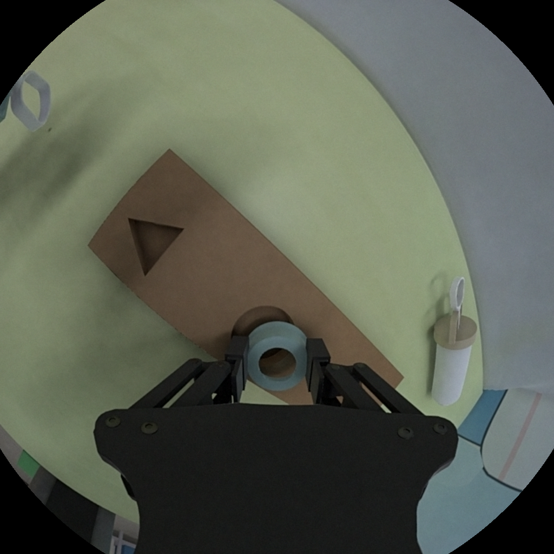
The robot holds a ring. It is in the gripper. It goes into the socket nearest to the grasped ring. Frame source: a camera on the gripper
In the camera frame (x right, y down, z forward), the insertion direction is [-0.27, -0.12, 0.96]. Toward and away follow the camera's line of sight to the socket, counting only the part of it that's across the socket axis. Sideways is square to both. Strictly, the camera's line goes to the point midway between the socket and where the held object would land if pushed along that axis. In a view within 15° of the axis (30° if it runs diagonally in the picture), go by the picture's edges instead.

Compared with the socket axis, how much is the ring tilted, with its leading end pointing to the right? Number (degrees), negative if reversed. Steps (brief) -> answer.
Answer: Leading end at [277, 353]
10 mm back along its center line: [277, 360]
If it were straight, that would be at [282, 361]
The difference has a component of 3.9 px to the left
At about 2.01 px/mm, that's 3.9 / 2.01 = 1.9 mm
Its rear end leans asin(1.9 / 10) = 11° that way, so its leading end points to the right
=> 11
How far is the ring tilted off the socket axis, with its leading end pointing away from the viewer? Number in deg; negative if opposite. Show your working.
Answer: Leading end at [277, 353]
10 mm back along its center line: [277, 360]
If it were straight, that would be at [282, 361]
The difference has a component of 3.2 px toward the viewer
At about 1.67 px/mm, that's 3.2 / 1.67 = 1.9 mm
Its rear end leans asin(1.9 / 10) = 11° that way, so its leading end points away from the viewer
=> 11
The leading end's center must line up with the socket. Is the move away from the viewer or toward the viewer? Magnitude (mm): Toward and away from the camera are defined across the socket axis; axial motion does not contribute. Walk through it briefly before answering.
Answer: Leading end at [277, 353], socket at [264, 337]
Gap along the axis ≈ 6.4 mm
Pushed straight in, it lands at [274, 348]
Its miss has a component of 14.2 px away from the viewer
Scale that way ≈ 1.59 px/mm
Offset = 14.2 / 1.59 = 8.9 mm
=> 8.9 mm toward
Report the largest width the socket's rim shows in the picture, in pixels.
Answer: 66
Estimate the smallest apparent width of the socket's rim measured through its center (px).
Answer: 60
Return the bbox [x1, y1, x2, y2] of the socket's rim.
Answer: [231, 305, 295, 366]
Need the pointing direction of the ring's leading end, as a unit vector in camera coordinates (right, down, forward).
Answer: [-0.01, -0.04, 1.00]
